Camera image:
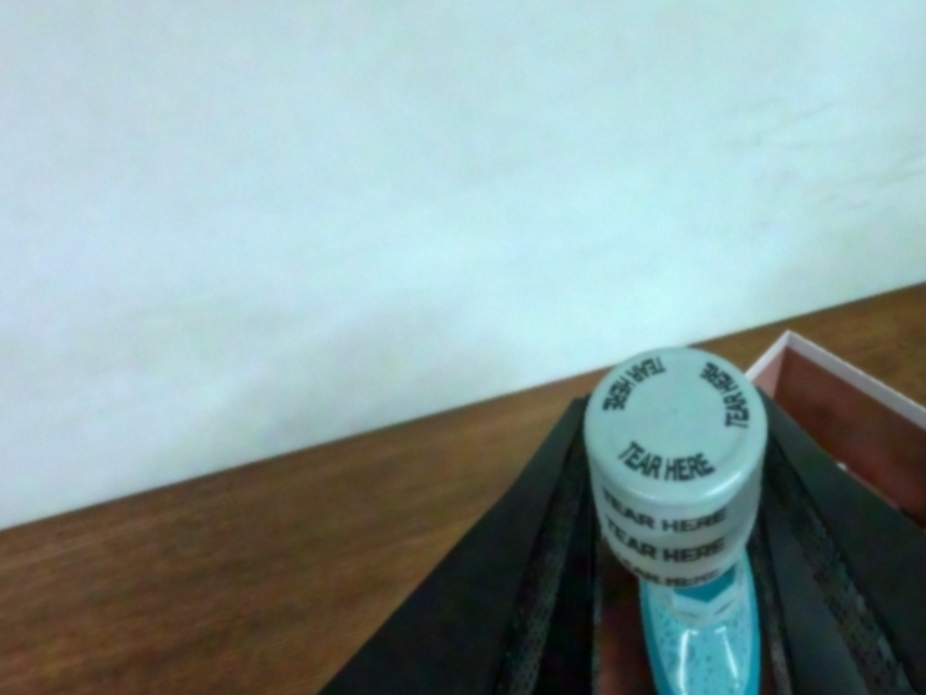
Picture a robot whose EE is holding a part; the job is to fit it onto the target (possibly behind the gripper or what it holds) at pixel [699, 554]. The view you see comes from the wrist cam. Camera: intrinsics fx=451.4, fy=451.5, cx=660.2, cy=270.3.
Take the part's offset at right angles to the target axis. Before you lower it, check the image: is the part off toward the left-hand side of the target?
Yes
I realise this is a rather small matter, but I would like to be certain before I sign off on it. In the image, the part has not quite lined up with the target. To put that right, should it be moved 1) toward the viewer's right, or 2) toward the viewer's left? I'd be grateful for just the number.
1
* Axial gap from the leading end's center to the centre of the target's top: 47 mm
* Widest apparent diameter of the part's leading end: 154 px
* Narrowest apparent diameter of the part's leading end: 149 px
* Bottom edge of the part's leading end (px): (679, 590)
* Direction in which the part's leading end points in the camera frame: [0.03, 0.80, 0.60]
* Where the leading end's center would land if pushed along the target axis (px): (678, 569)
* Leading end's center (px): (676, 503)
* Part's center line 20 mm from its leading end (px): (675, 451)
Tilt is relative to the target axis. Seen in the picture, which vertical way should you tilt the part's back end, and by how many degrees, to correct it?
Down, 5°
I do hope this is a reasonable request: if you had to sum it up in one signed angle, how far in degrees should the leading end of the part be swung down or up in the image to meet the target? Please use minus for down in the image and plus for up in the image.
+5°
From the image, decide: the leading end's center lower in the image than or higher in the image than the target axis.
Lower
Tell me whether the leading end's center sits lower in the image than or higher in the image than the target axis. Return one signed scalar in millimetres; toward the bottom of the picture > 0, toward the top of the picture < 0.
4
